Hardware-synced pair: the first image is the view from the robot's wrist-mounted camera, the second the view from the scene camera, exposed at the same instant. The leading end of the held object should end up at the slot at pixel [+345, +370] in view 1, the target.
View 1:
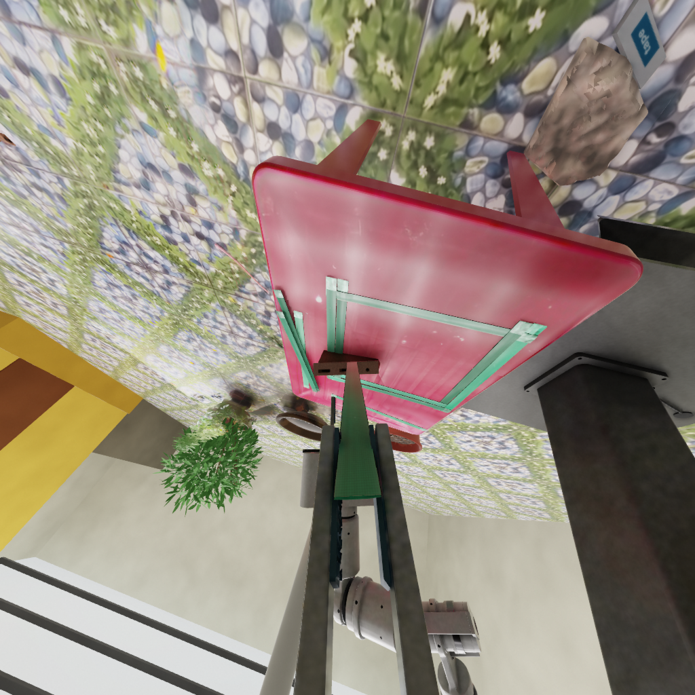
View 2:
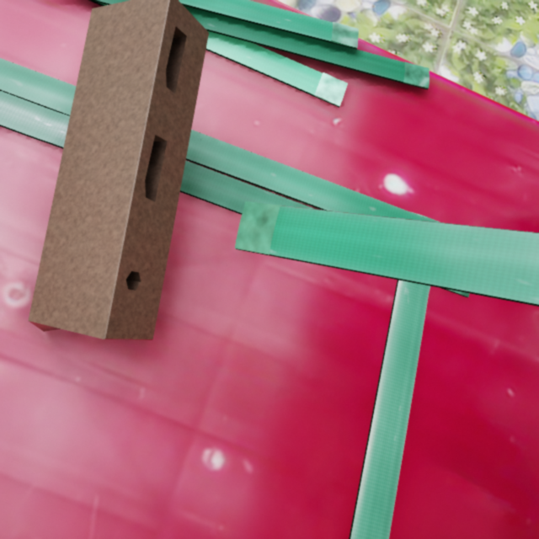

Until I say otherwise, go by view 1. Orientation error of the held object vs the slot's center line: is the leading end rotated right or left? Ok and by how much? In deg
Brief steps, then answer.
Leading end at (352, 362)
50 mm back along its center line: (352, 368)
If it were straight, that would be at (348, 363)
The difference has a component of 3.3 px right
At about 0.74 px/mm, that's 3.3 / 0.74 = 4.5 mm
Its tail end leans asin(4.5 / 50) = 5° that way, so its leading end points left
Answer: 5° left
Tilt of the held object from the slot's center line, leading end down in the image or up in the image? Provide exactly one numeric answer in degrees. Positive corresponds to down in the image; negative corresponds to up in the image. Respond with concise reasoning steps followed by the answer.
Leading end at (352, 362)
50 mm back along its center line: (352, 368)
If it were straight, that would be at (348, 363)
The difference has a component of 5.2 px down in the image
At about 0.74 px/mm, that's 5.2 / 0.74 = 7.0 mm
Its tail end leans asin(7.0 / 50) = 8° that way, so its leading end points up in the image
Answer: -8
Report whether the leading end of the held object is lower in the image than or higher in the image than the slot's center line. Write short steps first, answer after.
Leading end at (352, 362), slot at (345, 370)
Gap along the axis ≈ 27.3 mm
Pushed straight in, it lands at (353, 362)
Its miss has a component of 8.4 px up in the image
Scale that way ≈ 0.59 px/mm
Offset = 8.4 / 0.59 = 14.2 mm
Answer: higher
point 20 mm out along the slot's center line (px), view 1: (344, 371)
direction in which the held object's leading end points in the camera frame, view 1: [0.01, -0.09, 1.00]
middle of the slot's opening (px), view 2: (154, 168)
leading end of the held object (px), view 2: (240, 225)
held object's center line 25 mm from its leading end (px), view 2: (305, 234)
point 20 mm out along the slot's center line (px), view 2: (205, 168)
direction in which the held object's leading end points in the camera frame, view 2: [-0.79, -0.17, 0.59]
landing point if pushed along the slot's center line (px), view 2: (173, 220)
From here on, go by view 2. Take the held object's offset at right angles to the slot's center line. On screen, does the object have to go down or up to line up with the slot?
Up
